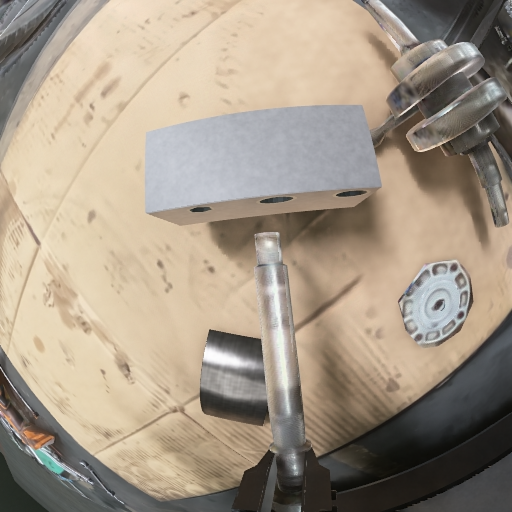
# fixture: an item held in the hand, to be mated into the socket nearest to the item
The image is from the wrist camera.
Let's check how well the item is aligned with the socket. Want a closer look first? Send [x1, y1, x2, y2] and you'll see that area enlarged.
[210, 170, 420, 380]
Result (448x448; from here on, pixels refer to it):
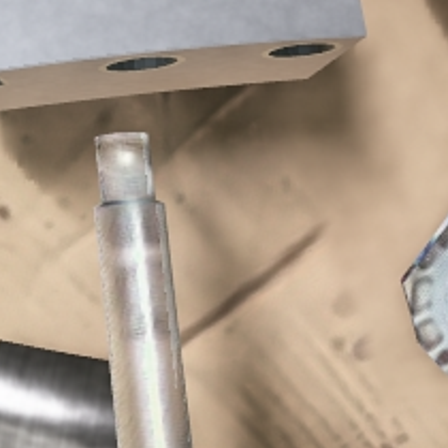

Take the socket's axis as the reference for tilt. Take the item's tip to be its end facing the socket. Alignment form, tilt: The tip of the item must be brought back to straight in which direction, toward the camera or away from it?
The tip must be brought back 4° toward the camera.

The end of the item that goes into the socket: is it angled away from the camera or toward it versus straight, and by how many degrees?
Away from the camera, 4°

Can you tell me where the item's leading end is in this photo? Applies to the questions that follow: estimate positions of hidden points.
(121, 135)

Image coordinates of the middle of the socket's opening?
(141, 64)

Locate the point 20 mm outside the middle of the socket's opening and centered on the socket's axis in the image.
(151, 147)

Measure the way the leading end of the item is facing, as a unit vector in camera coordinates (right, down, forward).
[-0.10, -0.99, 0.09]

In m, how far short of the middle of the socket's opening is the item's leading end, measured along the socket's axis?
0.0166 m

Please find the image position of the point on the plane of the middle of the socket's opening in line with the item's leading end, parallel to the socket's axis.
(113, 65)

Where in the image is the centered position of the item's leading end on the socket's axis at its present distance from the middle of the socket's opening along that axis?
(149, 132)

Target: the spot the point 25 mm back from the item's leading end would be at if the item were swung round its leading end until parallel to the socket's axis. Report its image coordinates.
(132, 242)
